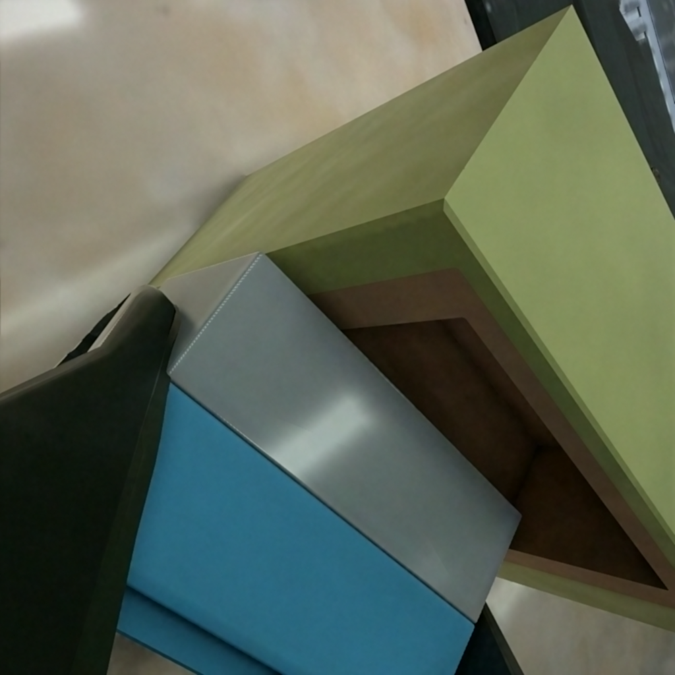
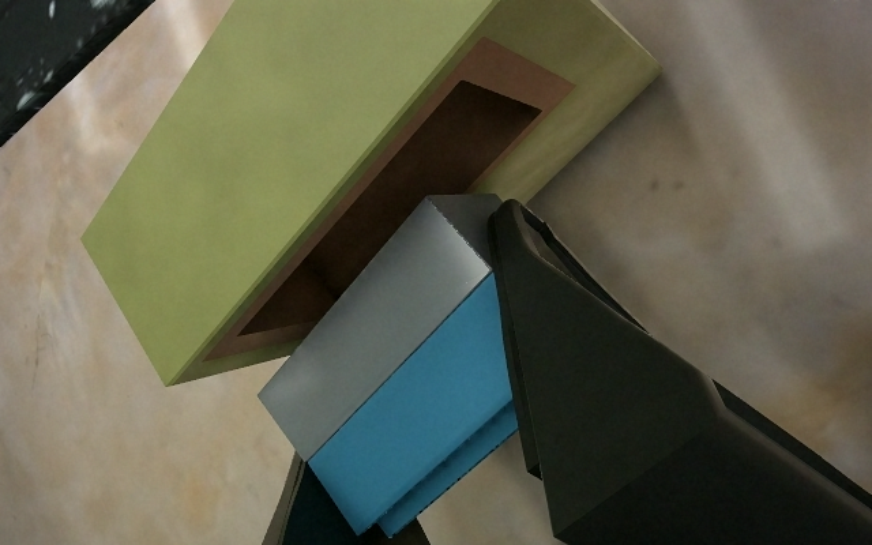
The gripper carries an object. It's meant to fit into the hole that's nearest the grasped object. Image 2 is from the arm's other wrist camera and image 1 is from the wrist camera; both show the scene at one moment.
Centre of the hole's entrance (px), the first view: [484, 463]
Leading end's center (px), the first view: [347, 398]
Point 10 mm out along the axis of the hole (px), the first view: [459, 516]
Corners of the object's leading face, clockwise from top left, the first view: [167, 277], [261, 249], [523, 515], [396, 483]
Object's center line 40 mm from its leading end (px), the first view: [205, 630]
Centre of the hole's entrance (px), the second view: [390, 222]
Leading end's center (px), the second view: [375, 293]
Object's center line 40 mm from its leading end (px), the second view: [490, 434]
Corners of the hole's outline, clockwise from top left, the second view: [461, 79], [543, 110], [345, 314], [235, 336]
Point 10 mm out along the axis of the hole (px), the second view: [419, 261]
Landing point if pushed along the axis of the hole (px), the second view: [368, 283]
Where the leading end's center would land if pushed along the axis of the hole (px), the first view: [356, 383]
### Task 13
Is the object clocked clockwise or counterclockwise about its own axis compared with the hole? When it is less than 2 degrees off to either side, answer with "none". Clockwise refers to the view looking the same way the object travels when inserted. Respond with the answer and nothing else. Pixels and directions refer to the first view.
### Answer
none
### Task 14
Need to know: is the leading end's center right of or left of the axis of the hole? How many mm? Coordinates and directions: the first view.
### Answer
Left, 24.7 mm
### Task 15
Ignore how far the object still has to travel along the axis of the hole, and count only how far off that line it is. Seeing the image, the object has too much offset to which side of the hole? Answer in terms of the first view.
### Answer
The left
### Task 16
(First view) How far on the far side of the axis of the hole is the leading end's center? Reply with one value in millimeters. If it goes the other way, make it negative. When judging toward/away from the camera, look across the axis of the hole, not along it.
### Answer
-3.2
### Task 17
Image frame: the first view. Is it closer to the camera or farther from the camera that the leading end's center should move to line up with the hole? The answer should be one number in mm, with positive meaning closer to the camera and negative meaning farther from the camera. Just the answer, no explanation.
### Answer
-3.2
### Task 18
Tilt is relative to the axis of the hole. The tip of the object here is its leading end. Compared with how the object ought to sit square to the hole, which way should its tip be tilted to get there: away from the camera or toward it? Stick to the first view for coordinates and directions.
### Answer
Away from the camera
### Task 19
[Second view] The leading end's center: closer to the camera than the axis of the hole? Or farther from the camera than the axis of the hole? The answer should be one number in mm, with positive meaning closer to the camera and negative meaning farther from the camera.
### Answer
-22.1
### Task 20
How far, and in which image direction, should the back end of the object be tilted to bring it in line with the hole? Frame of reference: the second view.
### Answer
3.4° to the left
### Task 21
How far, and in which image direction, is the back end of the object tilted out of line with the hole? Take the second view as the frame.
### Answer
3.4° to the right
